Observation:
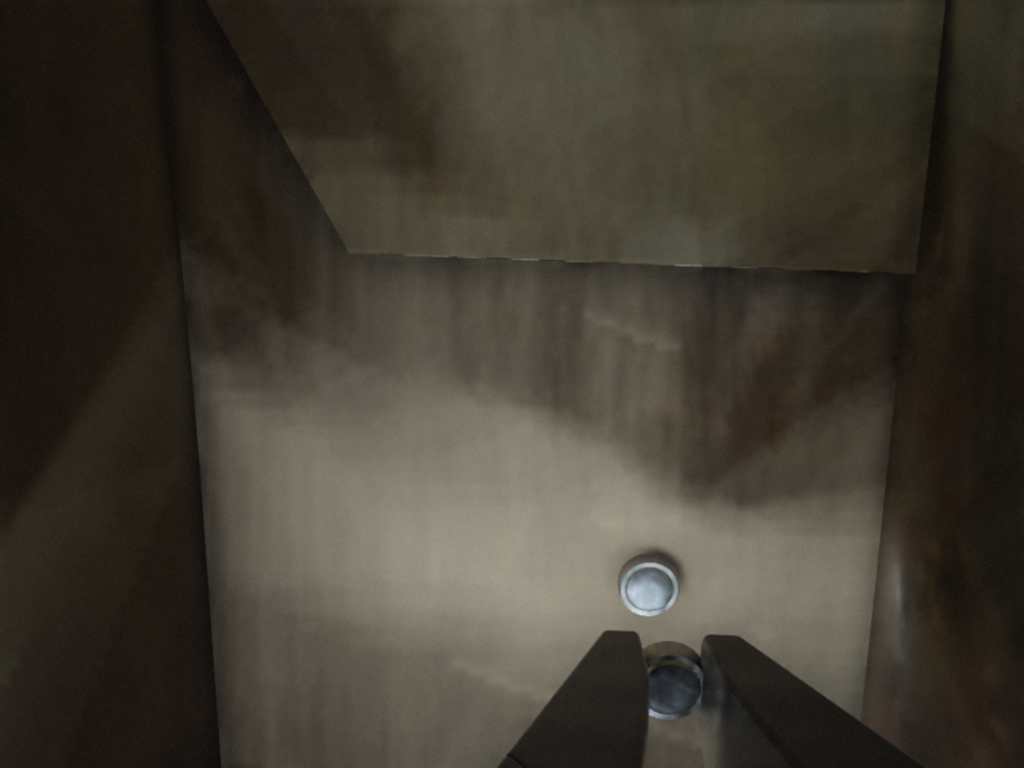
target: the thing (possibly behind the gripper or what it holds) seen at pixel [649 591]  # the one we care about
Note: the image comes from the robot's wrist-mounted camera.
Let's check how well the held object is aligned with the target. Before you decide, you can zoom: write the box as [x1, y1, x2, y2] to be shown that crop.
[520, 470, 810, 760]
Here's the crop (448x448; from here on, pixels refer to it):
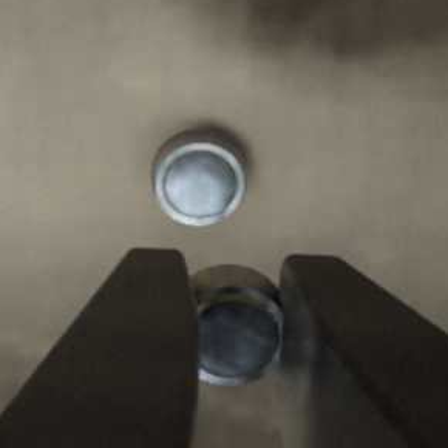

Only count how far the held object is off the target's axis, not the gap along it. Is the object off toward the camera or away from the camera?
toward the camera

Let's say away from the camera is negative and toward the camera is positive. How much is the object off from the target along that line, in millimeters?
+1.9 mm
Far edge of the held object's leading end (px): [238, 364]
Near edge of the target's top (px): [191, 145]
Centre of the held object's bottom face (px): [227, 313]
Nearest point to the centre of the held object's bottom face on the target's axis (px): [233, 335]
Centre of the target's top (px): [200, 187]
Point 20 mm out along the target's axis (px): [226, 301]
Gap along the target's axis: 24.8 mm
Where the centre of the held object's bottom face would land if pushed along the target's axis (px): [195, 169]
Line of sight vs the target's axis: 27°
